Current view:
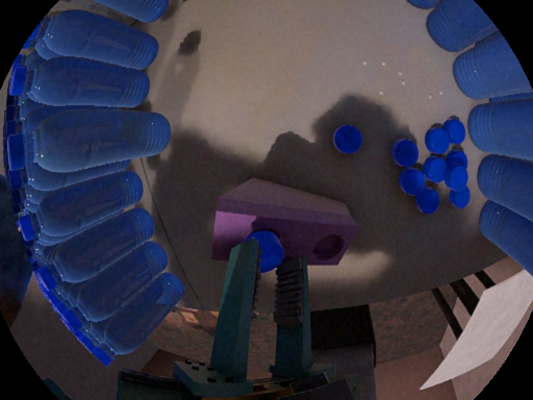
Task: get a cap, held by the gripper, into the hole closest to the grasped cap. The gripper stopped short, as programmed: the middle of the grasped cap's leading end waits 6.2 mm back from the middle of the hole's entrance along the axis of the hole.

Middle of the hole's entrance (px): (263,244)
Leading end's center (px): (260,247)
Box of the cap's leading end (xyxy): [240, 230, 279, 261]
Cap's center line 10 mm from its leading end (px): (263,256)
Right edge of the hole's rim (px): (282,240)
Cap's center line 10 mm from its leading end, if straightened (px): (261,256)
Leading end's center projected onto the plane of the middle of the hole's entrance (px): (259,241)
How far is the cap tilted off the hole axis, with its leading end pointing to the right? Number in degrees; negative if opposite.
-8
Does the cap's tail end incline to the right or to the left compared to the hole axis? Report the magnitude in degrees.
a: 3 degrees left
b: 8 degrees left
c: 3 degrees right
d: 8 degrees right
d
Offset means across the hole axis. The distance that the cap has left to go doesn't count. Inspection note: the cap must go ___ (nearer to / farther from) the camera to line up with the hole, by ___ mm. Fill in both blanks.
Farther from, 3.4 mm
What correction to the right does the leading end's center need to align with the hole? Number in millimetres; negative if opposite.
+2.7
